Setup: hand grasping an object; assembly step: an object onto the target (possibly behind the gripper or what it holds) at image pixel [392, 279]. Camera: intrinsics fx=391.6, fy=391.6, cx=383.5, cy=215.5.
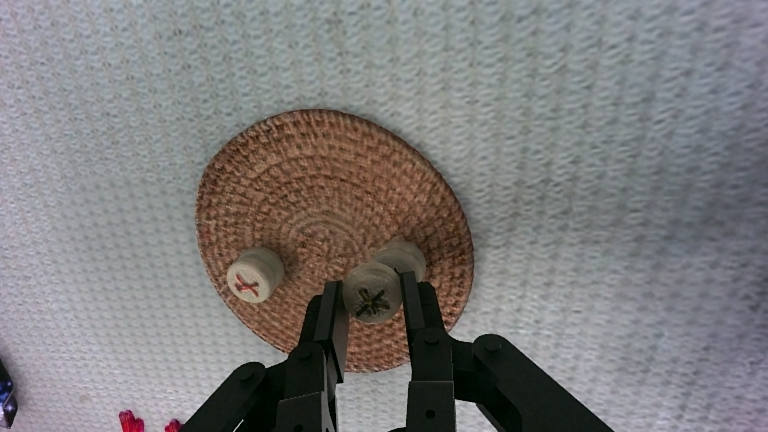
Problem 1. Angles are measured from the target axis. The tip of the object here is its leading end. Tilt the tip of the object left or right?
Right

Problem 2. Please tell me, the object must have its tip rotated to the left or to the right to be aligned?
To the right.

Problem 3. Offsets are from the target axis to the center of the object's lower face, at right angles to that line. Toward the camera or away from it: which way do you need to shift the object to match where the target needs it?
Away

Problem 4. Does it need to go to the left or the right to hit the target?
right

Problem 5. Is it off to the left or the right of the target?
left

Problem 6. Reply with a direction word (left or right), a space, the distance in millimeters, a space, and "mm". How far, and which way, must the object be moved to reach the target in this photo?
right 6.5 mm

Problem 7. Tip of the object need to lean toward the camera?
Yes

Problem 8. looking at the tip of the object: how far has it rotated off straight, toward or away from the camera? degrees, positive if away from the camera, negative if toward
+15°
